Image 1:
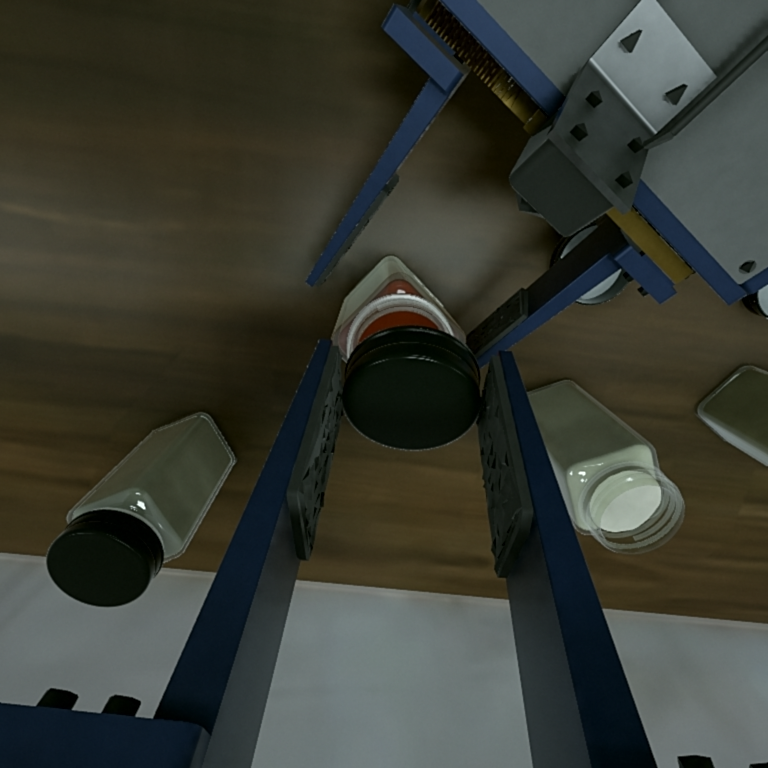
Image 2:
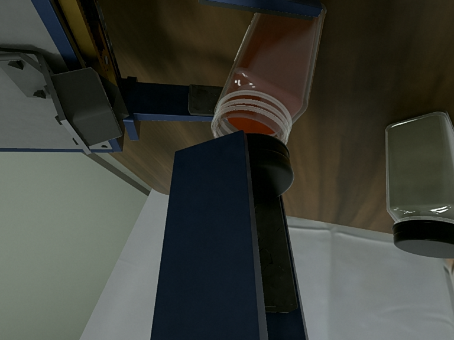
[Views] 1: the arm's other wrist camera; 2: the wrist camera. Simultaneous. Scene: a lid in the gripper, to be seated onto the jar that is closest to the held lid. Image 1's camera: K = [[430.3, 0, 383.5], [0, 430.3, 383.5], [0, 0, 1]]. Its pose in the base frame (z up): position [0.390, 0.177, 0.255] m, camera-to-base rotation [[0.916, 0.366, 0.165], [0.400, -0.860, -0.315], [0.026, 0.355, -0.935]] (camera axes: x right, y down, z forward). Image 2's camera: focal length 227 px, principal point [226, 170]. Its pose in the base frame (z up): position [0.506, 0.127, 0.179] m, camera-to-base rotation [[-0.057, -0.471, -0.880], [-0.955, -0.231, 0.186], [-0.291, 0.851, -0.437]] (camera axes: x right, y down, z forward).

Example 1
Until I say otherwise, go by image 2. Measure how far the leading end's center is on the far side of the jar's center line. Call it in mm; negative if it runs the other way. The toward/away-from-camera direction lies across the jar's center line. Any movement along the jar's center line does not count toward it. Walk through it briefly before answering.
Image 2: leading end at [241, 163], jar at [246, 140]
Image 1: leading end at [411, 379], jar at [402, 357]
Let g be the gap along the axis, d the offset away from image 2's camera, and s the offset to the right in image 2
s ≈ 1.1 mm
In image 2 it looks 10.1 mm out along the axis: 0.83 g + 0.56 d = 10.1
In image 1 it looks 7.1 mm out along the axis: 0.3 g - 0.68 d + 0.67 s = 7.1
Solving: g = 14.2 mm, d = -3.1 mm
So: -3.1

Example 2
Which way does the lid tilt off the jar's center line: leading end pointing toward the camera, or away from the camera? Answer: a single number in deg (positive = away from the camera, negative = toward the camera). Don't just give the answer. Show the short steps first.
Leading end at [241, 163]
10 mm back along its center line: [245, 183]
If it were straight, that would be at [235, 183]
The difference has a component of 1.1 px toward the camera
At about 0.96 px/mm, that's 1.1 / 0.96 = 1.1 mm
Its back end leans asin(1.1 / 10) = 6° that way, so its leading end points away from the camera
So: 6

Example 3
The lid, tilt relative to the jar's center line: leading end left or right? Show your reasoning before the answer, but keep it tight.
Leading end at [241, 163]
10 mm back along its center line: [245, 183]
If it were straight, that would be at [235, 183]
The difference has a component of 9.0 px right
At about 2.38 px/mm, that's 9.0 / 2.38 = 3.8 mm
Its back end leans asin(3.8 / 10) = 22° that way, so its leading end points left
So: Left
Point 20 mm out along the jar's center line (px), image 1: [406, 377]
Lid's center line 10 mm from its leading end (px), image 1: [410, 402]
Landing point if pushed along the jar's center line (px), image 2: [249, 138]
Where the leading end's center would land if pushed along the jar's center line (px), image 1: [408, 364]
